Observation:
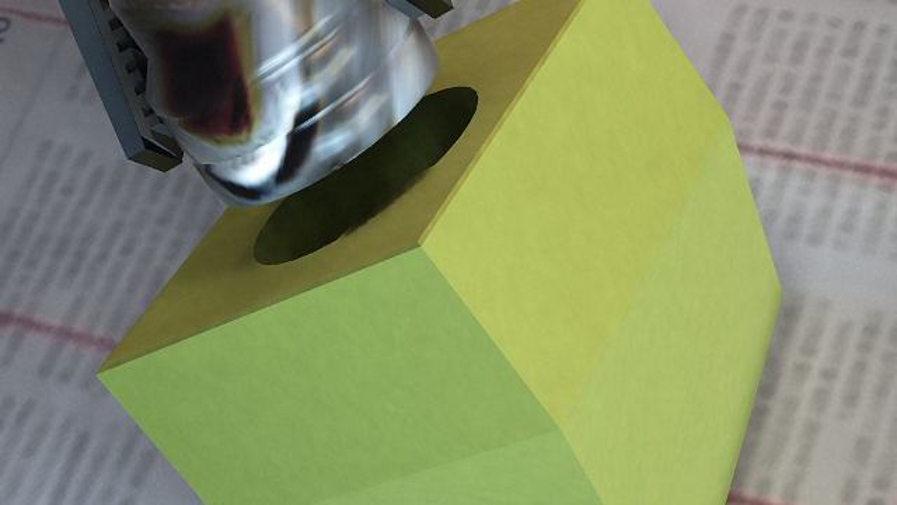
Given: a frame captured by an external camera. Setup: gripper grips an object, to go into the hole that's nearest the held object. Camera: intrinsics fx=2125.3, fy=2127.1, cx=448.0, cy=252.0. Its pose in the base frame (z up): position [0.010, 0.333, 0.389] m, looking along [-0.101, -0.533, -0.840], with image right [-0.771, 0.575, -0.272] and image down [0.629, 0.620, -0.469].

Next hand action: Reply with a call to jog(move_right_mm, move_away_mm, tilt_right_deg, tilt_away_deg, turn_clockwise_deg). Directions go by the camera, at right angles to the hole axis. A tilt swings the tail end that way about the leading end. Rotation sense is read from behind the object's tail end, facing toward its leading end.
jog(-0.1, -0.8, -3, 3, 0)

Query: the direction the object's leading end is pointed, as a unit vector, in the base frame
[0.04, 0.59, -0.81]

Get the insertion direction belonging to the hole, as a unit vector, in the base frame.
[0.00, 0.63, -0.78]
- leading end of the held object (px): (330, 128)
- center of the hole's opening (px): (364, 173)
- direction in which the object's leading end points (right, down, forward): [0.52, 0.77, 0.36]
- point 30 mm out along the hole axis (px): (253, 28)
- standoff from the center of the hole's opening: 9 mm
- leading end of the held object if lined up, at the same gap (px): (330, 129)
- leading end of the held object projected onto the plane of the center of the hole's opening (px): (364, 172)
